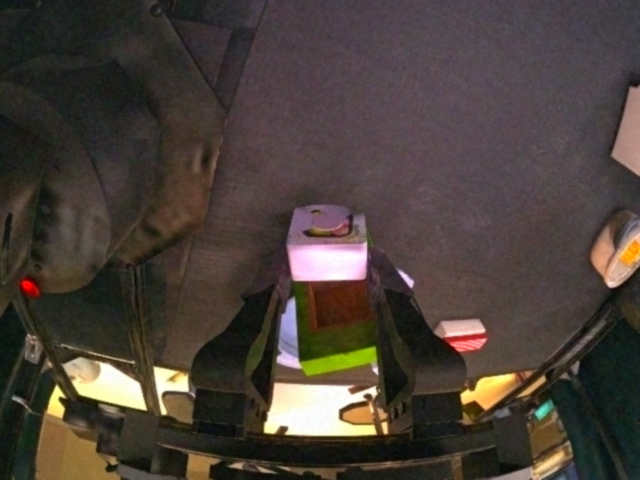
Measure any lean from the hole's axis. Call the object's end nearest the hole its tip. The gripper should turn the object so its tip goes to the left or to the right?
So the tip goes to the right.
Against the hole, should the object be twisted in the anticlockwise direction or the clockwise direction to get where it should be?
anticlockwise
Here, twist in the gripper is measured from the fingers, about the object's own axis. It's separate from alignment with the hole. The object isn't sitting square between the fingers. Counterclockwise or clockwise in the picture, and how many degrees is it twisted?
Clockwise, 3°
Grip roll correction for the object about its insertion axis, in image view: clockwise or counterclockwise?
counterclockwise
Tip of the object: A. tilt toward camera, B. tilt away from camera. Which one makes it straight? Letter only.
B
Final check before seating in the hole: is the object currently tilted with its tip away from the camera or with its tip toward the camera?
It is tilted with its tip 3° toward the camera.
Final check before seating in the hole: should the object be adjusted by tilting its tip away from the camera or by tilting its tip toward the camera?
It should be adjusted by tilting its tip 3° away from the camera.
